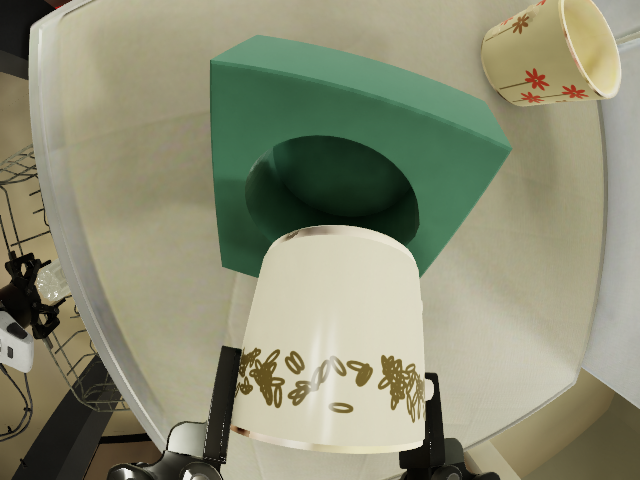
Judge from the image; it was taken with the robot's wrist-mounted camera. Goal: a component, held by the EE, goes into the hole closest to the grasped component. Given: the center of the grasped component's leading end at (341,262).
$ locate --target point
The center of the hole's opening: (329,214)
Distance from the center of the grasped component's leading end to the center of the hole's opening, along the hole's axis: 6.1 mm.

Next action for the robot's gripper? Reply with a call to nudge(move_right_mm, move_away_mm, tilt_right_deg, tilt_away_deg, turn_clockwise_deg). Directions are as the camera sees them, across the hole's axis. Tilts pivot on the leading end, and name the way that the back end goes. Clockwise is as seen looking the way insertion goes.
nudge(-8.7, -18.8, -7, -10, 0)
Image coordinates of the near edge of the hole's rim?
(344,136)
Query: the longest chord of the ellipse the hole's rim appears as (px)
178 px
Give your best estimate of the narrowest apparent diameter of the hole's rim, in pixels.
129 px
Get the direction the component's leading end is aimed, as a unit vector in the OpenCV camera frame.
[0.10, -0.86, 0.51]
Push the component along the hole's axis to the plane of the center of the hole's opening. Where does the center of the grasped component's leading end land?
(343,251)
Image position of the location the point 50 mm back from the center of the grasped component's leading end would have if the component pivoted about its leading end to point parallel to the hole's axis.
(314,382)
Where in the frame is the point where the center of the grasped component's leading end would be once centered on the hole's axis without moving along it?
(326,226)
